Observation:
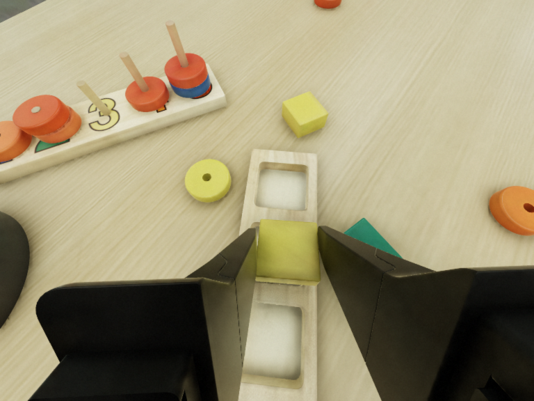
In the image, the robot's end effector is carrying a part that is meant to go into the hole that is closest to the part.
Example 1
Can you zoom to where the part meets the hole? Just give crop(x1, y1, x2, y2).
crop(200, 210, 360, 370)
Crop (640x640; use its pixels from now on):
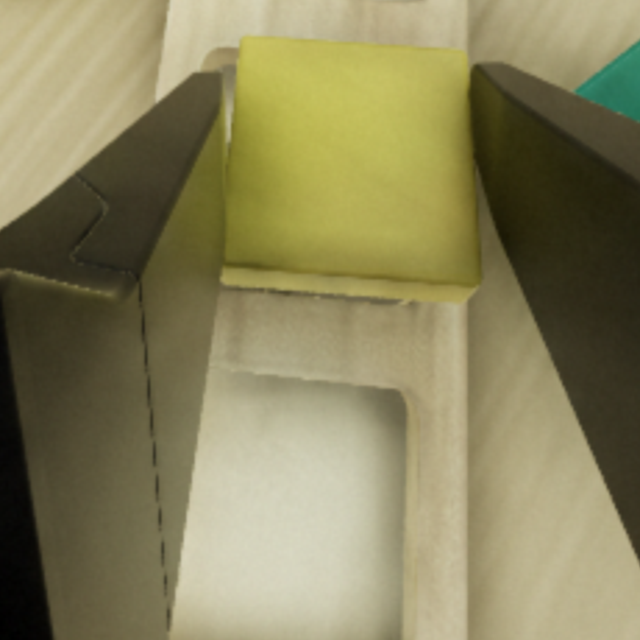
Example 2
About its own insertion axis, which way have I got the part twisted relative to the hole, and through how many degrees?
Counterclockwise, through 2 degrees.
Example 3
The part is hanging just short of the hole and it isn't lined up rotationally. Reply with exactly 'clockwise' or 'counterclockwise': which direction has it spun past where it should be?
counterclockwise
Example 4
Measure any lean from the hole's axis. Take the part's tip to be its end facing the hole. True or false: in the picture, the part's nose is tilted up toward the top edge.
False
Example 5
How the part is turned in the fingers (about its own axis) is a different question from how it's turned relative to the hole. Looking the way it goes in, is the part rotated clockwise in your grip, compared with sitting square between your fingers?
Yes
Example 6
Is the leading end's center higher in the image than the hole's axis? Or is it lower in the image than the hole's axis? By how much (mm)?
5 mm lower
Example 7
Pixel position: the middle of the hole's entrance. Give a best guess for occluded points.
[306, 168]
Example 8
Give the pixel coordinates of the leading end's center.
[344, 176]
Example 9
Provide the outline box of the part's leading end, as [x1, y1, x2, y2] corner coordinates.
[219, 66, 466, 306]
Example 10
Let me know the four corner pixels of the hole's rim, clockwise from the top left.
[203, 43], [429, 65], [422, 310], [170, 282]
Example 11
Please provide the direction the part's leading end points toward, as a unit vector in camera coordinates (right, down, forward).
[-0.01, 0.56, 0.83]
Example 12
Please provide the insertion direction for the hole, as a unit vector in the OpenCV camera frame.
[0.02, 0.39, 0.92]
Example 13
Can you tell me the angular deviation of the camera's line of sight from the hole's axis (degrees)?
9
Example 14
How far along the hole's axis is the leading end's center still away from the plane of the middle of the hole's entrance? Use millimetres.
Hard to tell when looking along the axis: roughly 20 to 35 mm. A side view would settle it.
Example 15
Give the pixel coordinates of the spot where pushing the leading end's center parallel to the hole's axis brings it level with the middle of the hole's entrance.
[335, 197]
